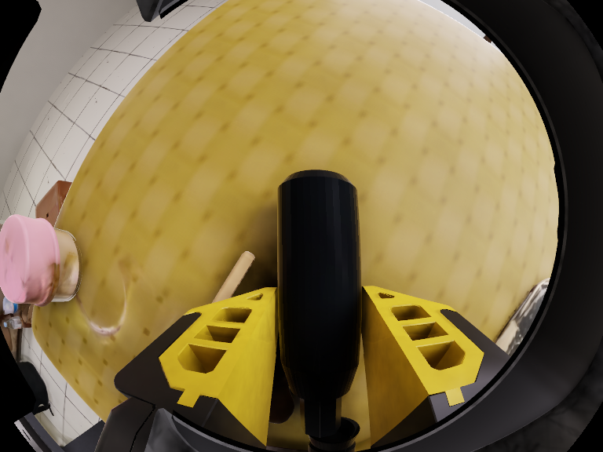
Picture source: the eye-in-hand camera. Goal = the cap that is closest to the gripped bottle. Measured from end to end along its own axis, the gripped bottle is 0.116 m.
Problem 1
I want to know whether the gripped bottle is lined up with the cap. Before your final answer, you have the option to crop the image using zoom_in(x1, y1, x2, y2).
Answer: zoom_in(230, 232, 450, 452)
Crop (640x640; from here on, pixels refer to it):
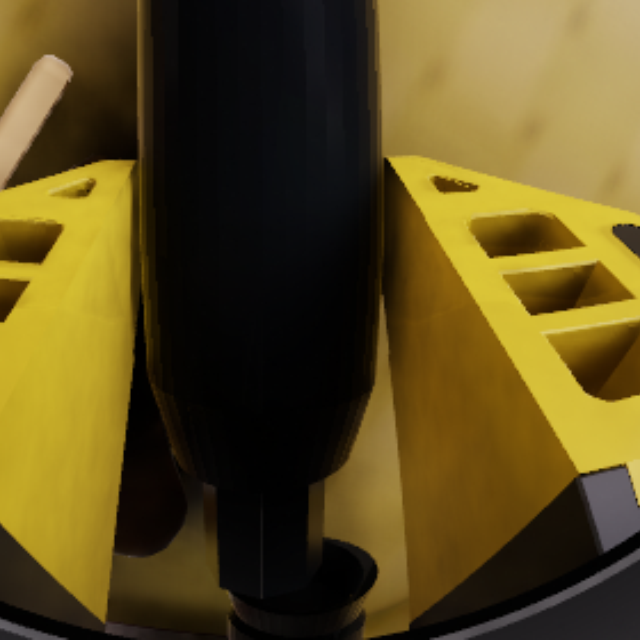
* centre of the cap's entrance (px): (301, 573)
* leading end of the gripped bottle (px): (263, 564)
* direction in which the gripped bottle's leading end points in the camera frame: [0.02, 0.99, -0.15]
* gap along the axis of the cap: 4 mm
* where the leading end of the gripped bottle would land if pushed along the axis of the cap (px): (262, 583)
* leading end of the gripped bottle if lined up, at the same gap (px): (302, 555)
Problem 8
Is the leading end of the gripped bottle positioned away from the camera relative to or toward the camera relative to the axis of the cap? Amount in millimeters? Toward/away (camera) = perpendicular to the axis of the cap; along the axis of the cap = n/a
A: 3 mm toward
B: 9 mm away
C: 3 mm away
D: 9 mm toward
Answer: A
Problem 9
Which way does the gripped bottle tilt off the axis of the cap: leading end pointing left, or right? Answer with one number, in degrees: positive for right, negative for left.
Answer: 1
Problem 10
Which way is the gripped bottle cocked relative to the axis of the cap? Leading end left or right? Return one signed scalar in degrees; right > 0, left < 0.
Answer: 1
